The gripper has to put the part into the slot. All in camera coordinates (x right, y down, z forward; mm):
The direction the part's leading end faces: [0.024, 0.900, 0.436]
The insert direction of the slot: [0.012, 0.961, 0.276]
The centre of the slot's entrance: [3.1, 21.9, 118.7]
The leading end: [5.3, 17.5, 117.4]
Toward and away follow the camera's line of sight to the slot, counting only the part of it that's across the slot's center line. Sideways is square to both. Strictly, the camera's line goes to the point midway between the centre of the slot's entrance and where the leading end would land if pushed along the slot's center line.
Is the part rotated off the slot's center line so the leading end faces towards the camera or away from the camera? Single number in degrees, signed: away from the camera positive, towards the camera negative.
10
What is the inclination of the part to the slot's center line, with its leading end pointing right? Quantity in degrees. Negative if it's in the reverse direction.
0
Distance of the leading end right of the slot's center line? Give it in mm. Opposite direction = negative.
2
